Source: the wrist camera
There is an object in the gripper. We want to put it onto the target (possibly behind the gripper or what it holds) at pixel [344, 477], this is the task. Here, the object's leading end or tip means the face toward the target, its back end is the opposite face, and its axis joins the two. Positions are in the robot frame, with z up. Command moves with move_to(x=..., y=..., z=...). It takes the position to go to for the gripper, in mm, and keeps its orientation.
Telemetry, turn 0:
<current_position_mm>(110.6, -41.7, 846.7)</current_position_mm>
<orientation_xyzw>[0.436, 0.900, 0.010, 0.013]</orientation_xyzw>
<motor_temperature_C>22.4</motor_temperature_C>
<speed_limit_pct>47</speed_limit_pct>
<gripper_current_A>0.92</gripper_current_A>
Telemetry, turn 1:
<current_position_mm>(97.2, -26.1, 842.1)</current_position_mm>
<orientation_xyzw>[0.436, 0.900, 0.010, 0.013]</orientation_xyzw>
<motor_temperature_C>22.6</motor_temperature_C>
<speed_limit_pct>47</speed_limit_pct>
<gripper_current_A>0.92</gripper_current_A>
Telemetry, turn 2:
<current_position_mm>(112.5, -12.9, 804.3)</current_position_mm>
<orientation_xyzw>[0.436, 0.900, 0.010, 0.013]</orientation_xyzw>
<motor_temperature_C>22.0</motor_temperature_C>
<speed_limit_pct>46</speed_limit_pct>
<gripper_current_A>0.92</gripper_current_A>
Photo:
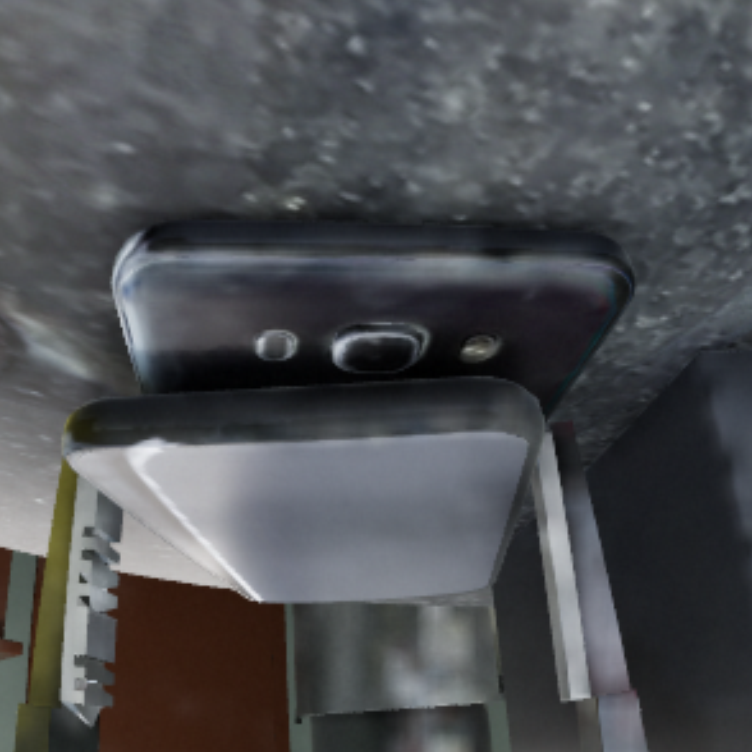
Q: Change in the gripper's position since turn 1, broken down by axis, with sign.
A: (15.3, 13.2, -37.8)
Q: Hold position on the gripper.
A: move_to(x=112.5, y=-12.9, z=804.3)
